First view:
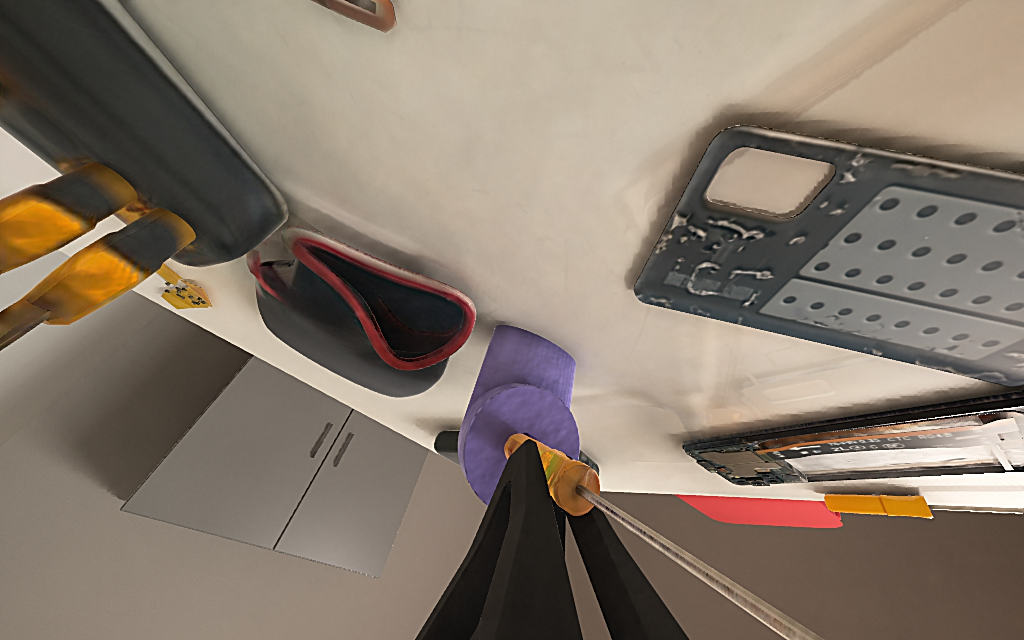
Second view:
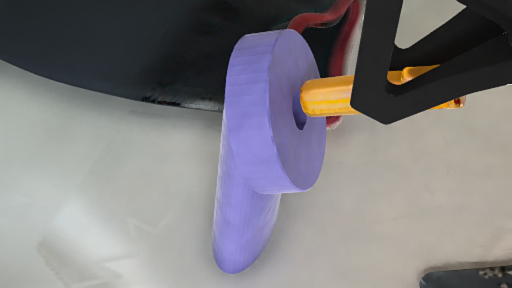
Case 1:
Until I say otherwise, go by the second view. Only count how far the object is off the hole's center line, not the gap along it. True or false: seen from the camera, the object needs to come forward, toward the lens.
True
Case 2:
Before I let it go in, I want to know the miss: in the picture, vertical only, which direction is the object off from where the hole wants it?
Up
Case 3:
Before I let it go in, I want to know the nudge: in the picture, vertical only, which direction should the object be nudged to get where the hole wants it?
Down
